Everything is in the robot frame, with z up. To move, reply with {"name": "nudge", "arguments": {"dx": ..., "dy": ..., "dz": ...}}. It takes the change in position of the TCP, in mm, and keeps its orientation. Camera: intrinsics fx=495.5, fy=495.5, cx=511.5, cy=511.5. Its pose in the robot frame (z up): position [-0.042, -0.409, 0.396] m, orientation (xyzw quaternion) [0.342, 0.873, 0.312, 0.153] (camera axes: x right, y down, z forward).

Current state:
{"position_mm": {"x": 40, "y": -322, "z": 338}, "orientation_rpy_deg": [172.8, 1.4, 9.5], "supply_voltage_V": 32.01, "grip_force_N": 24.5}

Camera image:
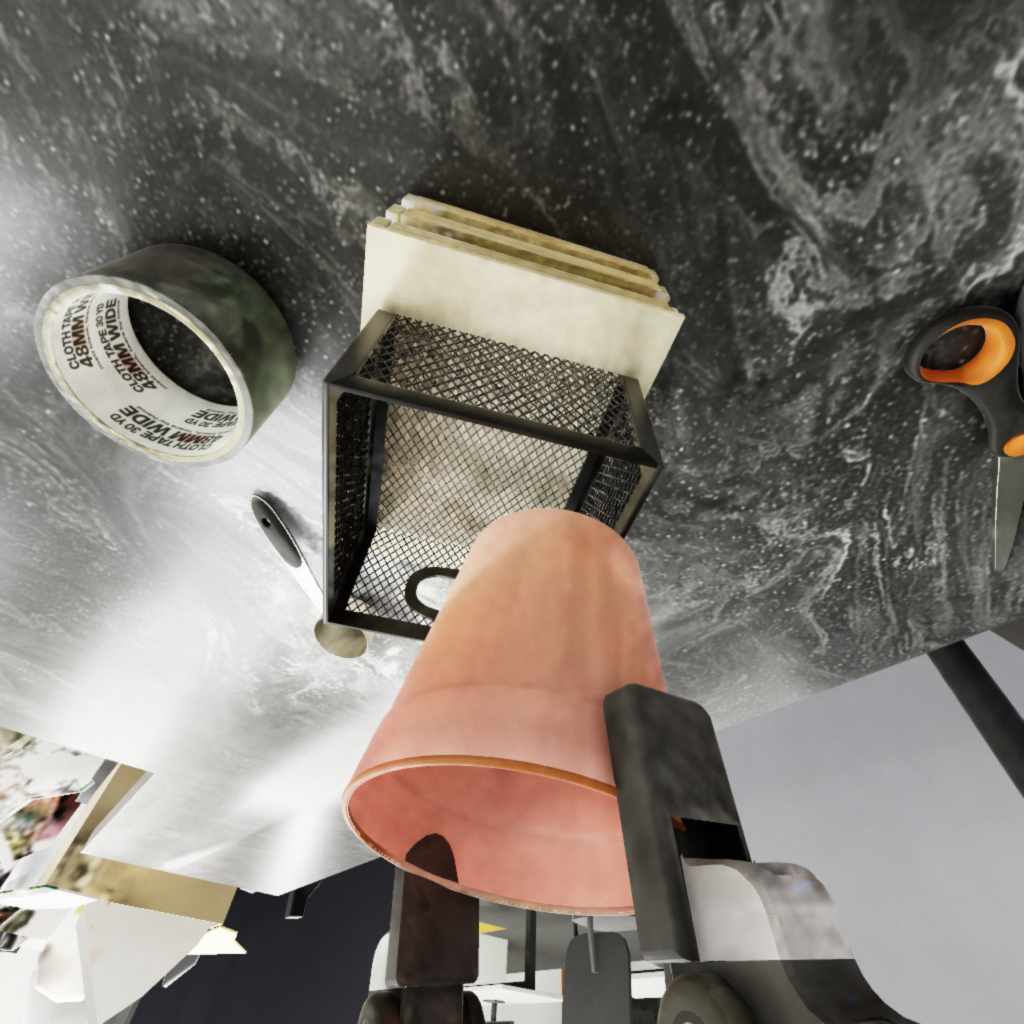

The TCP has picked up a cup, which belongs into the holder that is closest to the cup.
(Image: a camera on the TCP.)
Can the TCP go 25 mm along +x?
{"name": "nudge", "arguments": {"dx": 25, "dy": 0, "dz": 0}}
